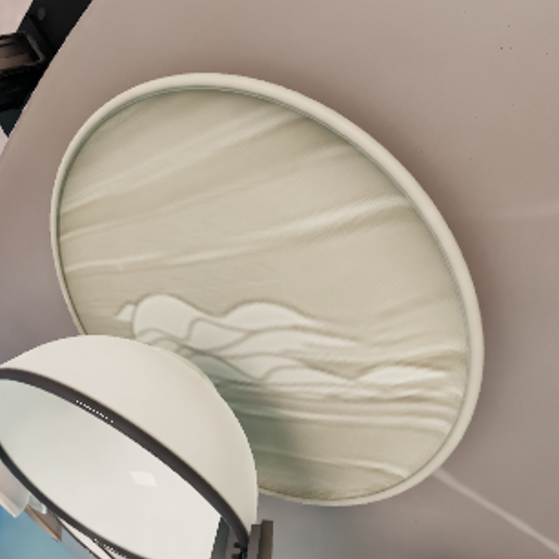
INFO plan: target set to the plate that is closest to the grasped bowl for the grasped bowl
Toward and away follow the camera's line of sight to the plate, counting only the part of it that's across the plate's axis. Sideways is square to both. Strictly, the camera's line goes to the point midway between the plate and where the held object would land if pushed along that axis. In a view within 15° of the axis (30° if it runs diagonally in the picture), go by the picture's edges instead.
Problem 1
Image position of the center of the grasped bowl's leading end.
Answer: x=170, y=390
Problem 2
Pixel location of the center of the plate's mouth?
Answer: x=213, y=343
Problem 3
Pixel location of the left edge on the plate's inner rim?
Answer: x=57, y=187
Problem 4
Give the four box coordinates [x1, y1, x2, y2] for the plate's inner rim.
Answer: [53, 87, 471, 502]
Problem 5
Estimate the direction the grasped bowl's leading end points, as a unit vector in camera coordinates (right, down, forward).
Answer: [0.38, -0.59, 0.72]
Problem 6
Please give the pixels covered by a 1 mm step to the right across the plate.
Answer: 2.5
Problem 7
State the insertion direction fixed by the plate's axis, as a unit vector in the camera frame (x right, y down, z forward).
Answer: [0.54, -0.55, 0.64]
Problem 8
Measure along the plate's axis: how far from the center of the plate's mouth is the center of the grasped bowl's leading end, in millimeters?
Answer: 15.7 mm
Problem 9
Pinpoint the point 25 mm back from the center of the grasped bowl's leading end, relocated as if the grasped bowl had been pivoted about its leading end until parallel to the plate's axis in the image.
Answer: x=132, y=428
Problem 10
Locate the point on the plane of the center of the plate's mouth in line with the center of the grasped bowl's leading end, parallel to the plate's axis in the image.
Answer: x=191, y=368
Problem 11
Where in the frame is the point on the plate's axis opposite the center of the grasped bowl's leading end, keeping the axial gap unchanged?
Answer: x=190, y=366
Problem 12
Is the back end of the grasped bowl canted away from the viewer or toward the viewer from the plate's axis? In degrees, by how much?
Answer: Toward, 7°
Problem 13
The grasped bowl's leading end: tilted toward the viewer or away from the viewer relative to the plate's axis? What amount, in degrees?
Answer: Away, 7°
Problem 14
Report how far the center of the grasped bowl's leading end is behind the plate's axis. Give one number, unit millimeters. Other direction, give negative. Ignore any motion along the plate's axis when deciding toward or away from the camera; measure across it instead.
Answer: +24.5
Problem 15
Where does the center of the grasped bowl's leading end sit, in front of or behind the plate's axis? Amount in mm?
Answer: Behind, 24.5 mm
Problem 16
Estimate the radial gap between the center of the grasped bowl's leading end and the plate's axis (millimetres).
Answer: 24.5 mm
